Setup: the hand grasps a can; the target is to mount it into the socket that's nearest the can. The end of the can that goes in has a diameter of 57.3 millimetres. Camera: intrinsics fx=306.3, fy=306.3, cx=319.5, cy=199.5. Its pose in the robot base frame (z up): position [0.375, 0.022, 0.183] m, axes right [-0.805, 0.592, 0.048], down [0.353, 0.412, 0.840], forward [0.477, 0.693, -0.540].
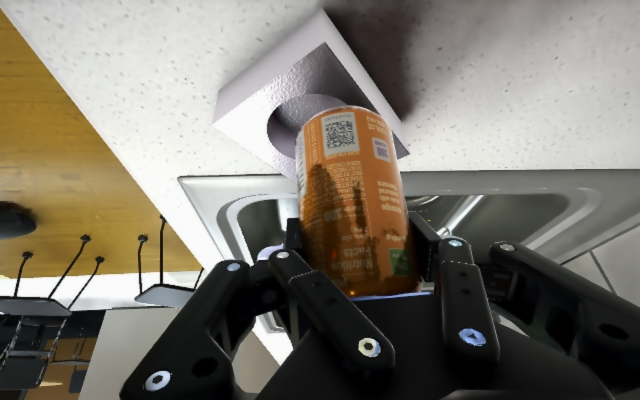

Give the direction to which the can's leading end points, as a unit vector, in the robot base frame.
[-0.07, -0.15, -0.99]
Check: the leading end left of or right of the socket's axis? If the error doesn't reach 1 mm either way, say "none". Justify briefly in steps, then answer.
Leading end at [341, 130], socket at [313, 132]
Gap along the axis ≈ 13.2 mm
Pushed straight in, it lands at [339, 115]
Its miss has a component of 28.0 px right
Scale that way ≈ 1.54 px/mm
Offset = 28.0 / 1.54 = 18.2 mm
Answer: right
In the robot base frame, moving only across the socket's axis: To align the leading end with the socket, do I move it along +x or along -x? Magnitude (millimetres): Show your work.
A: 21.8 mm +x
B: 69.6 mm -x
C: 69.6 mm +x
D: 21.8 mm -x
Move right ≈ -18.1 mm, along [-0.85, 0.53, 0.00]
Move farther from the camera ≈ 12.1 mm, along [0.53, 0.85, 0.00]
x: -18.1 × -0.85 + 12.1 × 0.53 = 21.8 mm
Answer: A
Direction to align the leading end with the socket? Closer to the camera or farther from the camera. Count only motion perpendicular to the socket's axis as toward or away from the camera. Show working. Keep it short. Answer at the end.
Leading end at [341, 130], socket at [313, 132]
Gap along the axis ≈ 13.2 mm
Pushed straight in, it lands at [339, 115]
Its miss has a component of 14.0 px closer to the camera
Scale that way ≈ 1.15 px/mm
Offset = 14.0 / 1.15 = 12.2 mm
Answer: farther
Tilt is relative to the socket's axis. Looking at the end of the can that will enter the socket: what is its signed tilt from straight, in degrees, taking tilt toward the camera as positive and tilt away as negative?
9°
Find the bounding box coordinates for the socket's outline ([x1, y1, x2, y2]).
[266, 94, 358, 161]
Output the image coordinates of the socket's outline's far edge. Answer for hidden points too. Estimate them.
[317, 161]
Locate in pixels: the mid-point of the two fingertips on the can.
[349, 227]
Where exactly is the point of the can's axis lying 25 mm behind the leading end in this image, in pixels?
[346, 166]
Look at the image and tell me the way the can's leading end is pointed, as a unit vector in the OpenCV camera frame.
[-0.07, -0.91, 0.40]
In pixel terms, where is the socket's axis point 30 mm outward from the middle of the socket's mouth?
[314, 167]
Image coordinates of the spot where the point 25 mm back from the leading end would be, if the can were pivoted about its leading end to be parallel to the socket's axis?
[345, 162]
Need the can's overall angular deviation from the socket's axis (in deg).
9
